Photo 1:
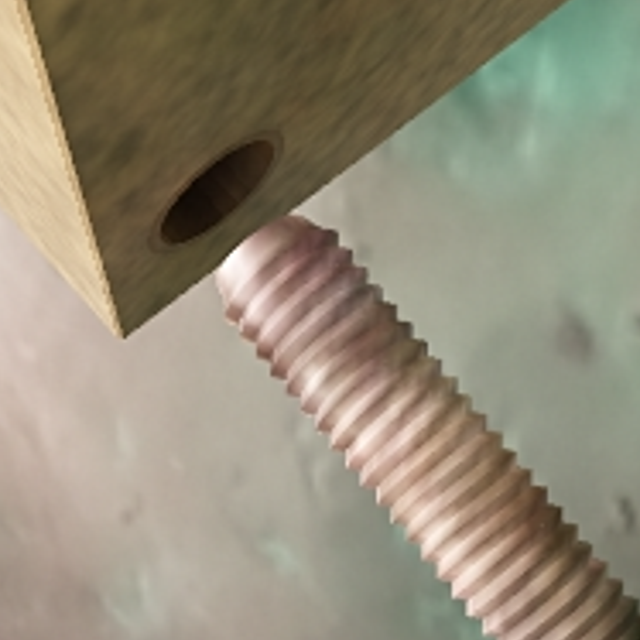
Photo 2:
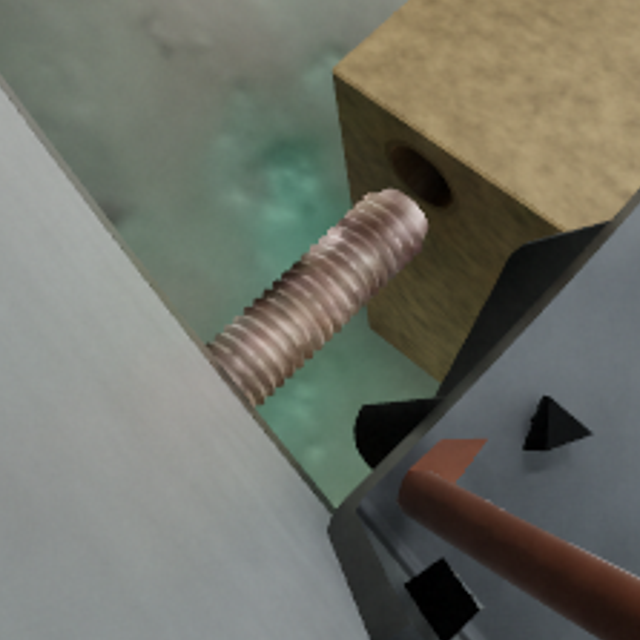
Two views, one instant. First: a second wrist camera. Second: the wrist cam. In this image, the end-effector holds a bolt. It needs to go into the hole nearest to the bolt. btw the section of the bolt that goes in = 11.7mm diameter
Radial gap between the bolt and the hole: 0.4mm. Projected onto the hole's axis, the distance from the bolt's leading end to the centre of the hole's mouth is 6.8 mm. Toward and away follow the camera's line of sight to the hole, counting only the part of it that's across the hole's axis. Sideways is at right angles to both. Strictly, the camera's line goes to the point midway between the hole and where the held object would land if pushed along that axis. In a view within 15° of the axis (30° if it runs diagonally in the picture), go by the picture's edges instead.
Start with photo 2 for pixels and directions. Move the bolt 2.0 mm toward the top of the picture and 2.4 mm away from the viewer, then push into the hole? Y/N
No. Swing the bolt's tail end 3° away from the viewer, pivoting on its leading end. Then make that move, and push it straight in.
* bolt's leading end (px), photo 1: [260, 250]
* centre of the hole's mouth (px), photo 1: [217, 193]
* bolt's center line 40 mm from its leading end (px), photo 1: [568, 626]
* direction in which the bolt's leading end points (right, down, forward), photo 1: [-0.63, -0.77, 0.01]
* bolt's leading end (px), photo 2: [405, 211]
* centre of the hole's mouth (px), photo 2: [421, 177]
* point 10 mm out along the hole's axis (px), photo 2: [377, 220]
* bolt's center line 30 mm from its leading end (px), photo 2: [264, 346]
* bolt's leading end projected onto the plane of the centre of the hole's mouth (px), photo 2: [435, 182]
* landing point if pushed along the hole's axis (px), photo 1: [204, 188]
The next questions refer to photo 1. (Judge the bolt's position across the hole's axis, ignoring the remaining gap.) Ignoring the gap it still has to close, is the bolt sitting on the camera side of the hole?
Yes
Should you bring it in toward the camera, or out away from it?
Out away from it
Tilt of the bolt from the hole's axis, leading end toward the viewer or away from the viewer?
away
